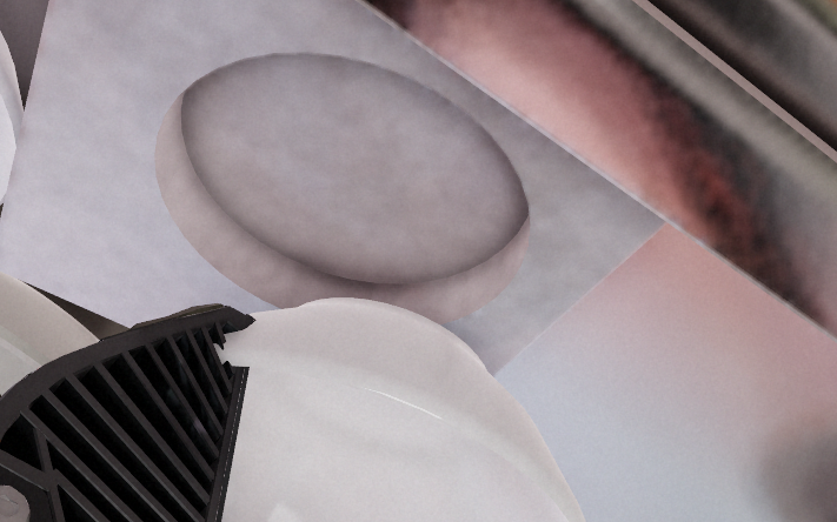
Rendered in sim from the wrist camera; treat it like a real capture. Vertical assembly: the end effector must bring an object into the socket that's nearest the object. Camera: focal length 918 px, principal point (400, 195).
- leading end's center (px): (382, 367)
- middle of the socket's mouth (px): (338, 210)
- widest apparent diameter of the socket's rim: 386 px
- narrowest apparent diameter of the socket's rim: 262 px
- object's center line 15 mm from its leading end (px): (355, 450)
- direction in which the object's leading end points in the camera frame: [0.26, -0.71, 0.65]
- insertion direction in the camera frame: [0.20, -0.69, 0.70]
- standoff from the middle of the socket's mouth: 9.0 mm
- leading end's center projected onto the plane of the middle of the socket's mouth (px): (394, 323)
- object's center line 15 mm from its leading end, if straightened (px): (361, 449)
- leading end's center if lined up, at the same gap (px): (322, 254)
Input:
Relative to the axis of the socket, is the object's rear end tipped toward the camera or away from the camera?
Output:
away
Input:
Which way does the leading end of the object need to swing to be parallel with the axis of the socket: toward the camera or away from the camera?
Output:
away
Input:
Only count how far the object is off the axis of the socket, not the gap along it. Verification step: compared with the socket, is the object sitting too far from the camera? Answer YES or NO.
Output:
YES
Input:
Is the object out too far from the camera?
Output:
Yes
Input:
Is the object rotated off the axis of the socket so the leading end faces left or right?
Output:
right
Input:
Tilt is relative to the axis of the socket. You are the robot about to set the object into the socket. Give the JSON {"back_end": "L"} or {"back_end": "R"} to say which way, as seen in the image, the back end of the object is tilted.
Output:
{"back_end": "L"}
